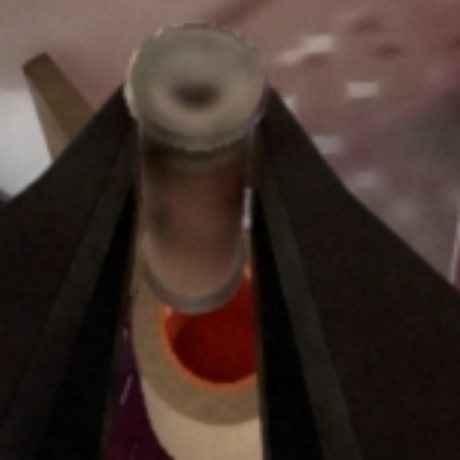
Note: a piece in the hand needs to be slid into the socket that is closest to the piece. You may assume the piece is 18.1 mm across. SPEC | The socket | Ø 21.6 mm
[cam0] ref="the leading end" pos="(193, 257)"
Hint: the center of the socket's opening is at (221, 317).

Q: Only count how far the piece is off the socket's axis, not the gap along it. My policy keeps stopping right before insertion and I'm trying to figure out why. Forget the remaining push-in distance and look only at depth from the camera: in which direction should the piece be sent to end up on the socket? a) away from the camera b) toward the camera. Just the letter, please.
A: b
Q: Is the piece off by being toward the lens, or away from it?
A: Away from the lens, 2.5 mm.
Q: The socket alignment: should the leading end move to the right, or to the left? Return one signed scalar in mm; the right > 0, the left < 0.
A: 5.2
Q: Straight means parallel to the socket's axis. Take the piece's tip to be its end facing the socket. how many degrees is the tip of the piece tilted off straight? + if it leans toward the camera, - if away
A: +3°
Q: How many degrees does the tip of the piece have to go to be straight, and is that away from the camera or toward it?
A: 3°, away from the camera
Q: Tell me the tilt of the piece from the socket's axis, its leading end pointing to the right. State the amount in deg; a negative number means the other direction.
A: -1
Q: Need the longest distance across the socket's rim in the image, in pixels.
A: 126
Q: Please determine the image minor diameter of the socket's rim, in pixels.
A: 112
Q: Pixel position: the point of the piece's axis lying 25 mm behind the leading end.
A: (195, 185)
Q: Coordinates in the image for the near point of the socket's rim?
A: (221, 384)
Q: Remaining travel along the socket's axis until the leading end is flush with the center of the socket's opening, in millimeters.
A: 23.4 mm
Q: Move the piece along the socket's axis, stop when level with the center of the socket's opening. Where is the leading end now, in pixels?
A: (194, 302)
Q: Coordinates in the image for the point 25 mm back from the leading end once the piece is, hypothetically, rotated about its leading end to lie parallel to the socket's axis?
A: (192, 195)
